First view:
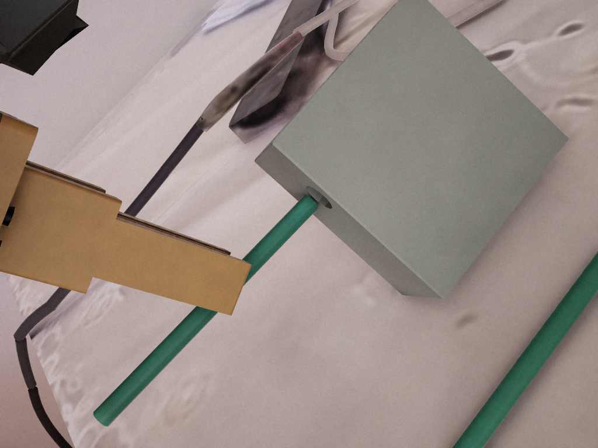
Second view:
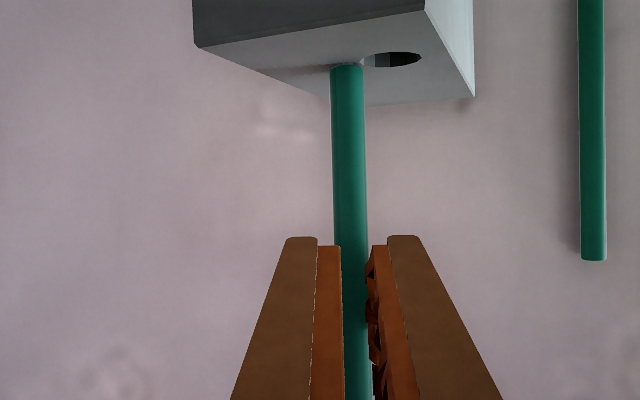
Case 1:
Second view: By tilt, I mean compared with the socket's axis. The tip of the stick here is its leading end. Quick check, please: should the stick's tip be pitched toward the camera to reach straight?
Yes
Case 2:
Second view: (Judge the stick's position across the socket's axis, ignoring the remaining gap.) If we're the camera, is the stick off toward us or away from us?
away from us
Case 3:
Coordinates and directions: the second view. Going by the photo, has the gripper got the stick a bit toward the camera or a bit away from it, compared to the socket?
A bit away from the camera, 1.9 mm.
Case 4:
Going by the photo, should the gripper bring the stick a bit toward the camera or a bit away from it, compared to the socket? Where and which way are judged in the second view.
A bit toward the camera, 1.9 mm.
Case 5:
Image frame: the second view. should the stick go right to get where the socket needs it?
yes
